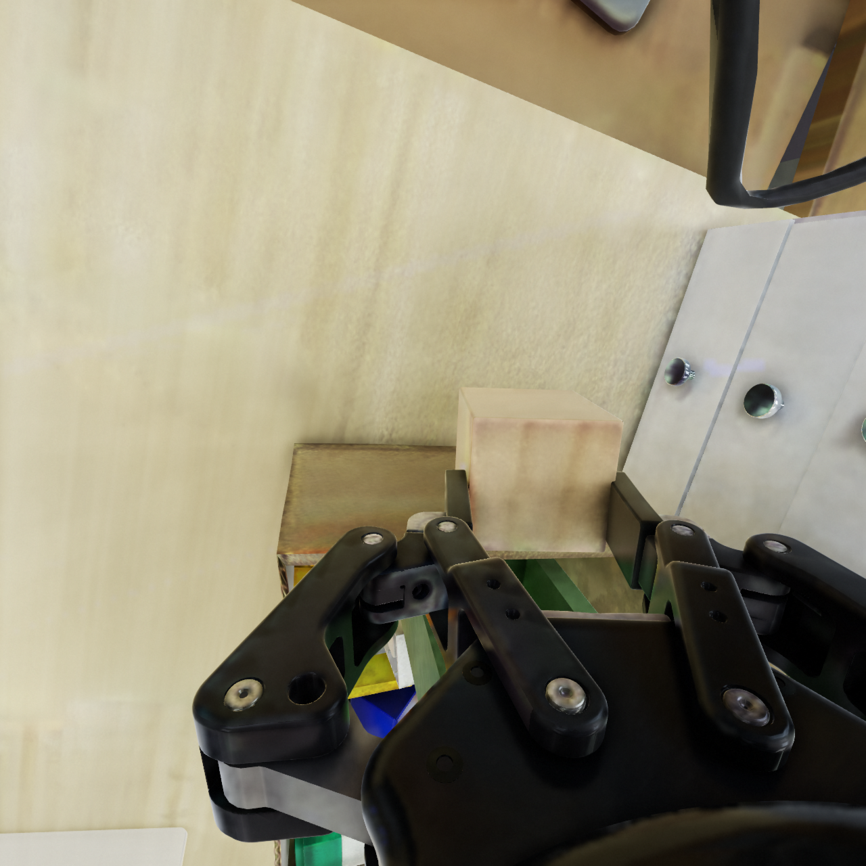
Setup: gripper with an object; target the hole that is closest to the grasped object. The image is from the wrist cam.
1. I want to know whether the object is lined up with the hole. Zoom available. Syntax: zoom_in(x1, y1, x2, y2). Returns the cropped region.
zoom_in(370, 300, 780, 710)
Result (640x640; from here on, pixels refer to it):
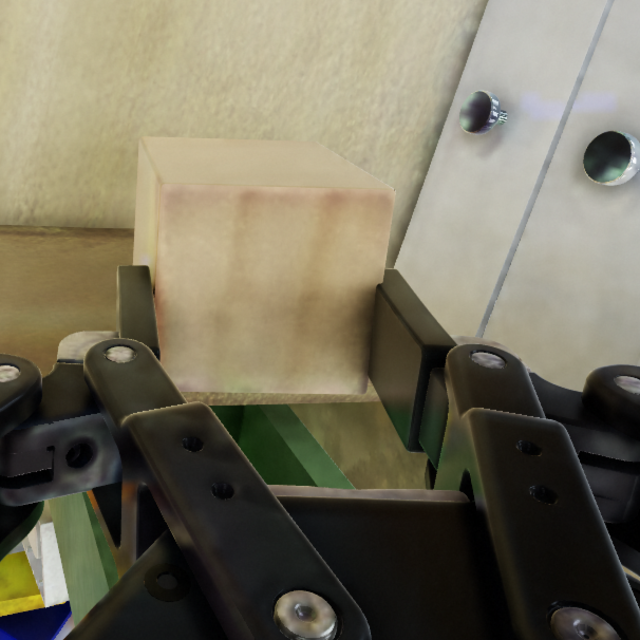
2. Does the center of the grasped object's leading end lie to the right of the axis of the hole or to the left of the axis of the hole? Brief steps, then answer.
Leading end at [234, 341], hole at [199, 444]
Gap along the axis ≈ 33.5 mm
Pushed straight in, it lands at [216, 457]
Its miss has a component of 18.0 px to the right
Scale that way ≈ 3.86 px/mm
Offset = 18.0 / 3.86 = 4.7 mm
Final answer: right
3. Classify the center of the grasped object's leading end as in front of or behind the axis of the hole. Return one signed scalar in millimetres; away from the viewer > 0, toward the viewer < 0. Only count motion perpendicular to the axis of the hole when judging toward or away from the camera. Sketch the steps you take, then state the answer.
Leading end at [234, 341], hole at [199, 444]
Gap along the axis ≈ 33.5 mm
Pushed straight in, it lands at [216, 457]
Its miss has a component of 9.5 px toward the viewer
Scale that way ≈ 2.17 px/mm
Offset = 9.5 / 2.17 = 4.4 mm
Final answer: -4.4
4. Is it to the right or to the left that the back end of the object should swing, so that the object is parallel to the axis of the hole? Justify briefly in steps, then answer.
Leading end at [234, 341]
30 mm back along its center line: [244, 225]
If it were straight, that would be at [251, 226]
The difference has a component of 7.3 px to the left
At about 4.31 px/mm, that's 7.3 / 4.31 = 1.7 mm
Its back end leans asin(1.7 / 30) = 3° that way, so its leading end points to the right
Final answer: right
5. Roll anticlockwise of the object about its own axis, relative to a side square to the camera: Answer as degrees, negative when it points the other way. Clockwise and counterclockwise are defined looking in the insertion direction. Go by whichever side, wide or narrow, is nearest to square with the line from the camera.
14
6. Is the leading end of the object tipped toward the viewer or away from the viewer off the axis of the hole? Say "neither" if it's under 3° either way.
neither
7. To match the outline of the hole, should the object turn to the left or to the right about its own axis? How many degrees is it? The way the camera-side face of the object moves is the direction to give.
right, 10°
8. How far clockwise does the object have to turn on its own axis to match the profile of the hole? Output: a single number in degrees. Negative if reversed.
-10
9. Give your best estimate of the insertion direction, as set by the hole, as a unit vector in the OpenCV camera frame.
[-0.09, 0.95, 0.29]
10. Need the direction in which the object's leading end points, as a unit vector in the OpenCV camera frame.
[-0.03, 0.96, 0.27]
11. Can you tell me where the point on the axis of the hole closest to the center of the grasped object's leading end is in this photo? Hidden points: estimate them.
[216, 330]
